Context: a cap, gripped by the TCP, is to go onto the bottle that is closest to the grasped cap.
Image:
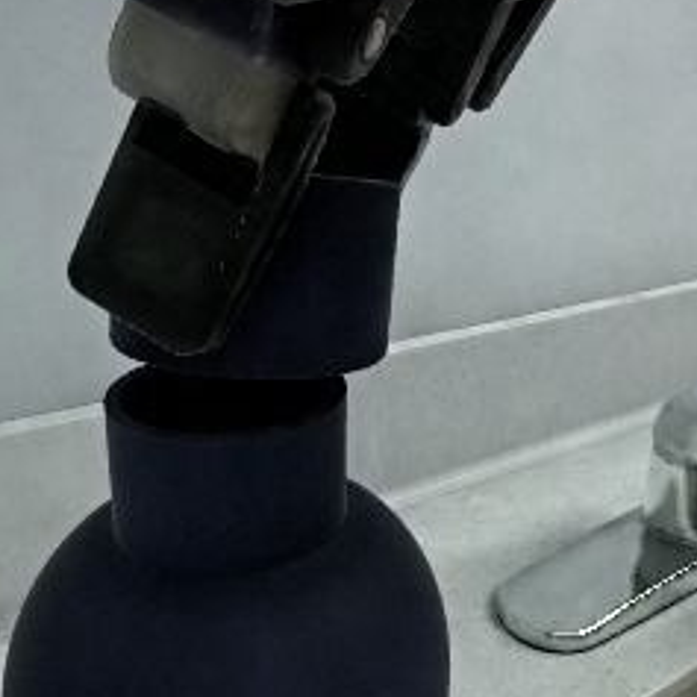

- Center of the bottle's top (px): (228, 387)
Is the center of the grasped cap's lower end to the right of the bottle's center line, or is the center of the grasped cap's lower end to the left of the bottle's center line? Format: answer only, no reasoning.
Right
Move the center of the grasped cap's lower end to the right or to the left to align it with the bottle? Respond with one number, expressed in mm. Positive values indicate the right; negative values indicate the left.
-3.9
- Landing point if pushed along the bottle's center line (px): (253, 379)
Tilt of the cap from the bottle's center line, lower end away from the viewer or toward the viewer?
Toward
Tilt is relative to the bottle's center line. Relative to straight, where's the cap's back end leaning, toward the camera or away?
It's leaning away from the camera.
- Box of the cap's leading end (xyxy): [109, 319, 386, 381]
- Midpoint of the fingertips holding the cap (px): (220, 307)
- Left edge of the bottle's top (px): (103, 394)
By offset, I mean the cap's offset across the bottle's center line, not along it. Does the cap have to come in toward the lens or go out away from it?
in
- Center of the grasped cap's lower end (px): (252, 345)
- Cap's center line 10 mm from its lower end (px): (256, 283)
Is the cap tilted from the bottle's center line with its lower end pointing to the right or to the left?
Left
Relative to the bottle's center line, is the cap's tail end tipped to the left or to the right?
Right
